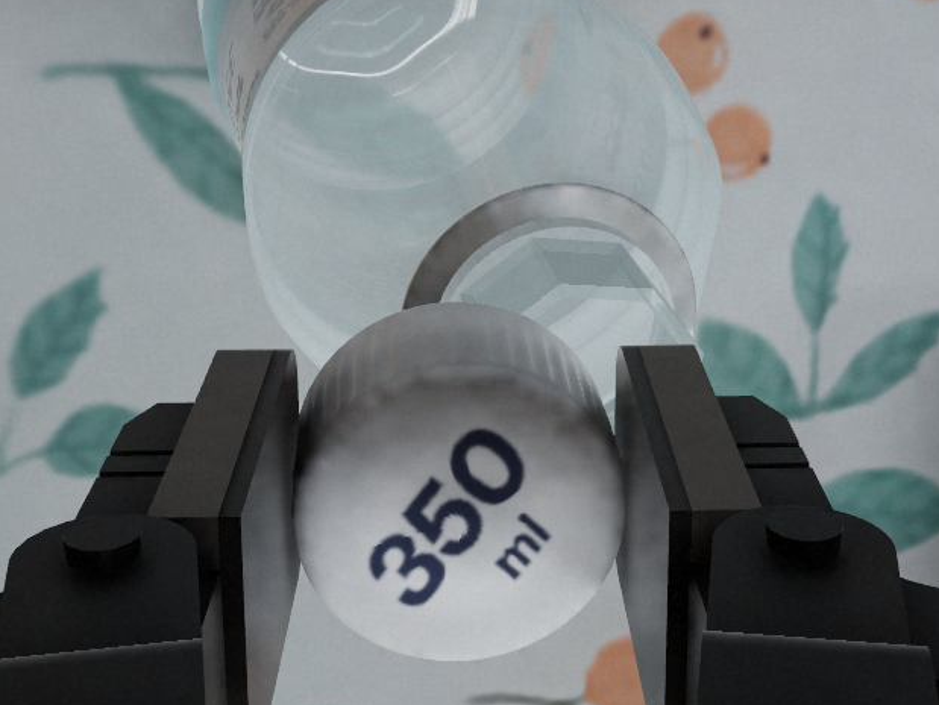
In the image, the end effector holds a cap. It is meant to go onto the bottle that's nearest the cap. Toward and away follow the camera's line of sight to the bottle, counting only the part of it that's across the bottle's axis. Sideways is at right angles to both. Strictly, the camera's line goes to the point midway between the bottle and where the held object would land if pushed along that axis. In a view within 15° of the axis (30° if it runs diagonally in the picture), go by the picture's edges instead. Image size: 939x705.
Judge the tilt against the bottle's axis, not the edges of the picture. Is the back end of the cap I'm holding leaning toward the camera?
Yes.
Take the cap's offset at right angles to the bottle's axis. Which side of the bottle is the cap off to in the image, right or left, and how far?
Left, 14 mm
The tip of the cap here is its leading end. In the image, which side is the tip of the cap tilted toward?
Right
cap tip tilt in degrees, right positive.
5
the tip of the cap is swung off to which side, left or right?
right
